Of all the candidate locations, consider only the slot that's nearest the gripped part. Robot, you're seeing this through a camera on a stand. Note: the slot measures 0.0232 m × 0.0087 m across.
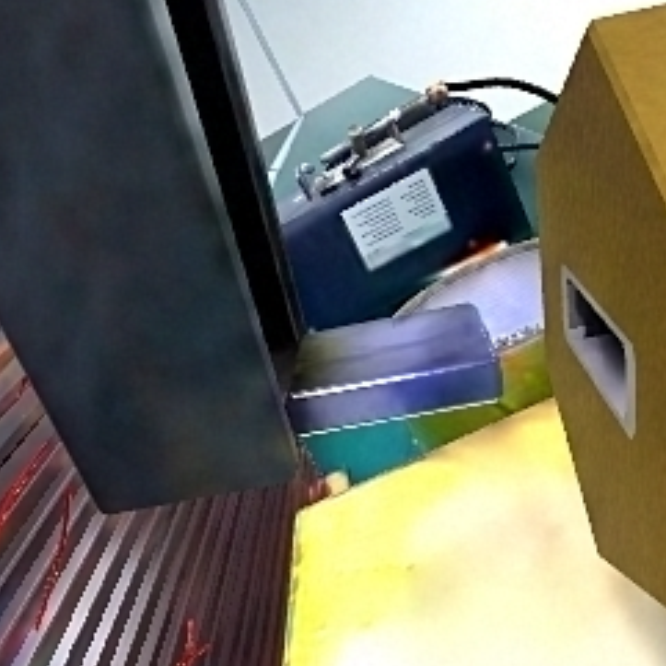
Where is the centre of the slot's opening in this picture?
(593,341)

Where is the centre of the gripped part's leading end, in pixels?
(489,345)

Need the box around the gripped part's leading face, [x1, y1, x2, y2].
[475, 298, 507, 403]

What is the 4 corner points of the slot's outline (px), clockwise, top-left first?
(566,274), (626,347), (625,423), (569,337)

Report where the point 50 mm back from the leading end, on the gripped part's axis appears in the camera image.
(91,420)

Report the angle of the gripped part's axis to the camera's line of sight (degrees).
85°

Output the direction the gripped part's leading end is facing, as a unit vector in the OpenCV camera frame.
[0.98, -0.18, -0.13]

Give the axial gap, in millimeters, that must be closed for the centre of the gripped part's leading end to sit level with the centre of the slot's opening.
11.7 mm

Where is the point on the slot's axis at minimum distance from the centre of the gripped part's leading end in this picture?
(491,358)

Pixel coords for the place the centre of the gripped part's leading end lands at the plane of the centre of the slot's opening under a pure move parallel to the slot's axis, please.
(592,329)

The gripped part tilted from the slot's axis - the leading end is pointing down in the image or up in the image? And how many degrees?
up, 1°

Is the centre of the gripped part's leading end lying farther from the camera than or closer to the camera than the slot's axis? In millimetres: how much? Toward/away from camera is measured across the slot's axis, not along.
closer, 0.5 mm

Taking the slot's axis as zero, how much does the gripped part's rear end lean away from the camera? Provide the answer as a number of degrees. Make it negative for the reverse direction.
0
